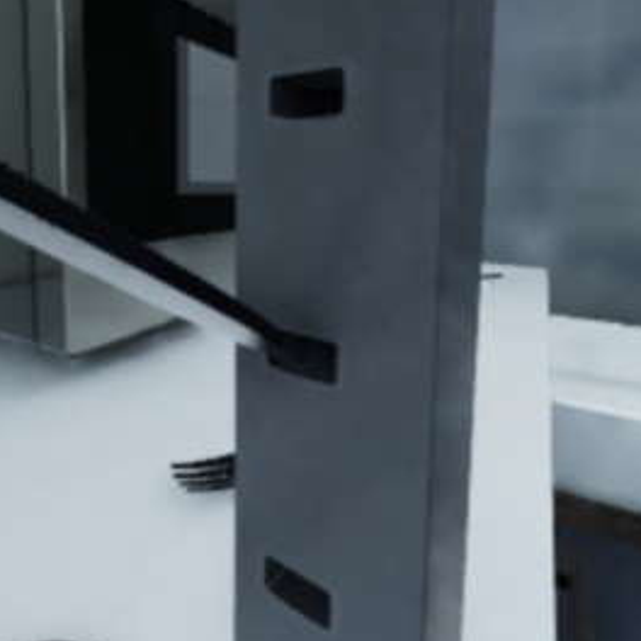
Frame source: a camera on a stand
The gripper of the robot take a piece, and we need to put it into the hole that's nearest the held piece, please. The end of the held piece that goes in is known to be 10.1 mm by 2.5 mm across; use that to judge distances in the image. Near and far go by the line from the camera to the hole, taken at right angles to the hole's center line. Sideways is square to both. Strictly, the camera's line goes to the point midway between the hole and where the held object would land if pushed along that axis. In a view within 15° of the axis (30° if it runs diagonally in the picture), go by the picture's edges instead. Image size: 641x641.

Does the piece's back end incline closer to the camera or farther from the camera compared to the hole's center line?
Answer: Closer
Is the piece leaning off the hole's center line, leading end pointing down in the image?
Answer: Yes
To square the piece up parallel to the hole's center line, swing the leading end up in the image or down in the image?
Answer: Up
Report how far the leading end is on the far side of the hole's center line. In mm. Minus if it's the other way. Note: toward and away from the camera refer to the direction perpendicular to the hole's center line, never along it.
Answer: -0.3
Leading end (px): (295, 357)
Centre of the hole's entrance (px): (300, 355)
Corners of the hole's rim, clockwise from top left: (267, 326), (337, 343), (336, 388), (267, 366)
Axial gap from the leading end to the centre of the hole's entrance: 1.7 mm
